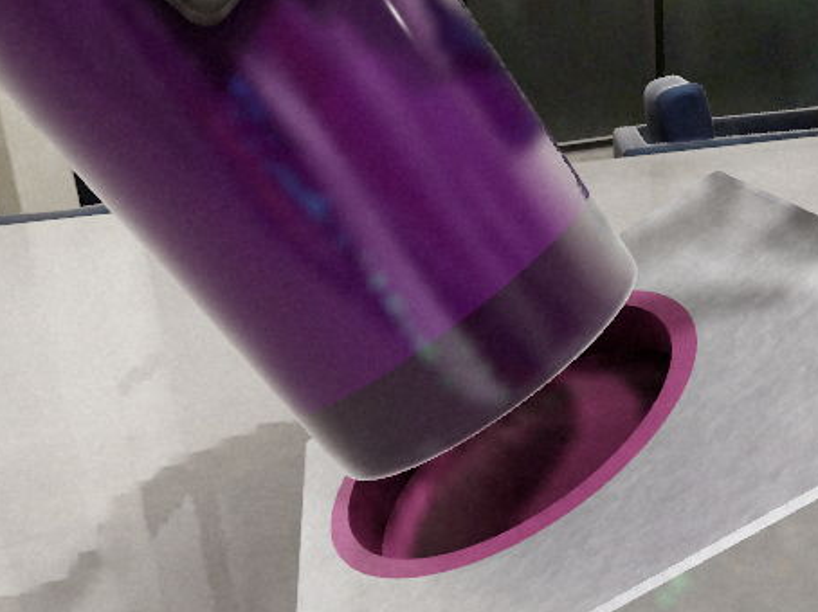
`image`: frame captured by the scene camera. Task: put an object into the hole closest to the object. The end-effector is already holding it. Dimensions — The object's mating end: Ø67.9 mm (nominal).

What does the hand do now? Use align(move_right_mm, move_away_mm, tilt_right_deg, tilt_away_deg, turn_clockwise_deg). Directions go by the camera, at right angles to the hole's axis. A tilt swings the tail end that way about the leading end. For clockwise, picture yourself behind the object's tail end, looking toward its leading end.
align(-4.2, -1.1, 1, -10, 0)
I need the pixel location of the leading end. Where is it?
(486,372)
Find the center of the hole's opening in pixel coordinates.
(496,422)
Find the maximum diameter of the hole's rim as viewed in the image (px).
376 px
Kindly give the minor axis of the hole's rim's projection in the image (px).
167 px
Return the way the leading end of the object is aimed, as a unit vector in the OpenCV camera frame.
[0.62, 0.78, 0.08]
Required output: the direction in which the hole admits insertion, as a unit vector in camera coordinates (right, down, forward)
[0.61, 0.75, 0.26]
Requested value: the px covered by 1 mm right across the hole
5.2
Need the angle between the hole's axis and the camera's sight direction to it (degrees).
64 deg
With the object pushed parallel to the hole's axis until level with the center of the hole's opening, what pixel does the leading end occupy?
(512,407)
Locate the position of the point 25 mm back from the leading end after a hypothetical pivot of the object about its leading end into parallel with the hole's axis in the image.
(411,271)
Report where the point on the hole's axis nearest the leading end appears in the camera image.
(469,386)
